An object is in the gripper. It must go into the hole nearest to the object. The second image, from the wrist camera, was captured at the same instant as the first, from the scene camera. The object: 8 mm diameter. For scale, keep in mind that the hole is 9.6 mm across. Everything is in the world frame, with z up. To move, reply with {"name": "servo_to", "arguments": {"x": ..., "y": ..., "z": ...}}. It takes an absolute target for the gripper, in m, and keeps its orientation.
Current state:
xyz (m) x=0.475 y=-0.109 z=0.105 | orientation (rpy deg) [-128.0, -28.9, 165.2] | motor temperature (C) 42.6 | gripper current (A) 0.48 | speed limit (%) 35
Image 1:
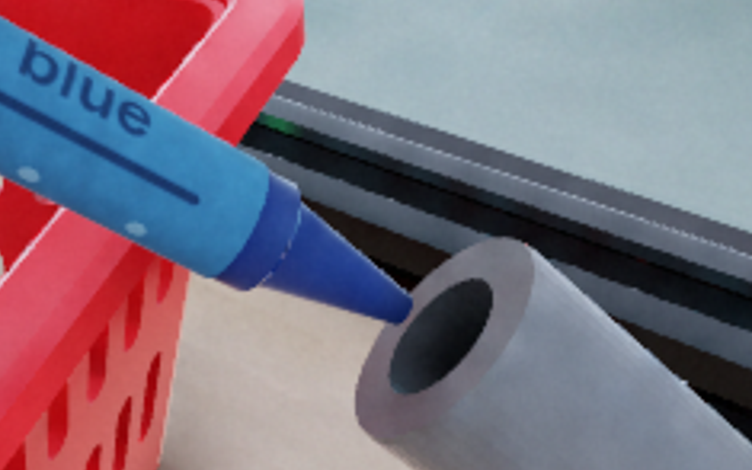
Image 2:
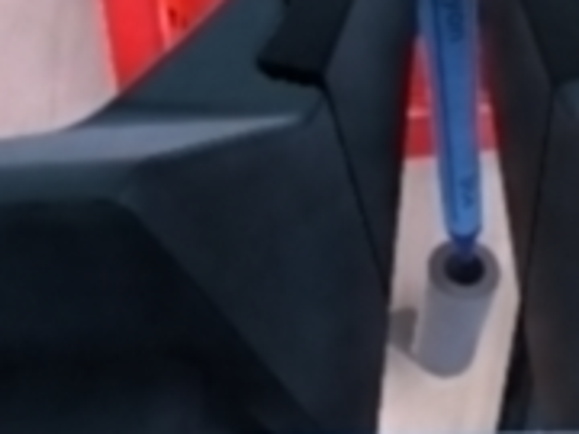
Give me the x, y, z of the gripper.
x=0.475 y=-0.109 z=0.105
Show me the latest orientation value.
[-128.0, -28.9, 165.2]
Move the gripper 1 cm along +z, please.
{"name": "servo_to", "arguments": {"x": 0.475, "y": -0.109, "z": 0.115}}
